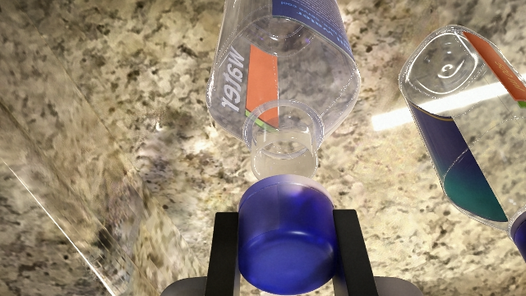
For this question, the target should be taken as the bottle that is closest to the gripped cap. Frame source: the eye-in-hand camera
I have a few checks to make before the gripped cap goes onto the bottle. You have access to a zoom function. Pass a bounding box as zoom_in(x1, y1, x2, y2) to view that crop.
zoom_in(190, 36, 450, 296)
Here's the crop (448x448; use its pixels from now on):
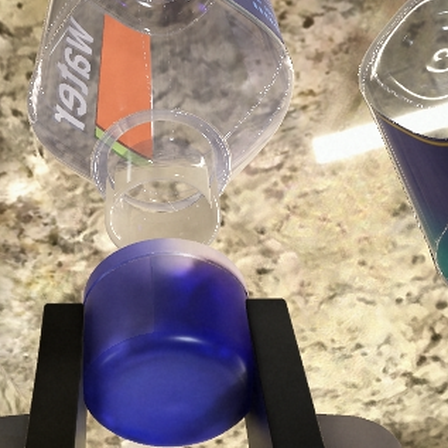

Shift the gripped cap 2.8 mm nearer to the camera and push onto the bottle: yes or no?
No. That move goes the wrong way. Move the gripped cap 2.8 mm further from the camera. Then slide it straight on.

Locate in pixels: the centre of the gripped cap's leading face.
[165, 299]

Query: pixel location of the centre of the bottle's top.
[162, 220]

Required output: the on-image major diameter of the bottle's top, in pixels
117

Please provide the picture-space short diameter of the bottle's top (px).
91

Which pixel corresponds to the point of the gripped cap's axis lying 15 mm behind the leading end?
[168, 361]

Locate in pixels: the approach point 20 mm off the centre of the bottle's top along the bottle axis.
[165, 284]

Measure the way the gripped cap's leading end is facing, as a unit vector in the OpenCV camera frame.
[0.00, -0.60, 0.80]

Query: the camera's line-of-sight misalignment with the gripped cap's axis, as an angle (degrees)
45

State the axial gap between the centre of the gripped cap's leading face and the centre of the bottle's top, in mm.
26.9

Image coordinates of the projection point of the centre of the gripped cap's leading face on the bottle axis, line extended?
[166, 310]

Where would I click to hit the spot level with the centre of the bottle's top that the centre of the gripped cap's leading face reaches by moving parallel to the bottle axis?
[162, 210]

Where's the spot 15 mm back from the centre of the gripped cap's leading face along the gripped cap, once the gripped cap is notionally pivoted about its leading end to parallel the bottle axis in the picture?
[167, 361]
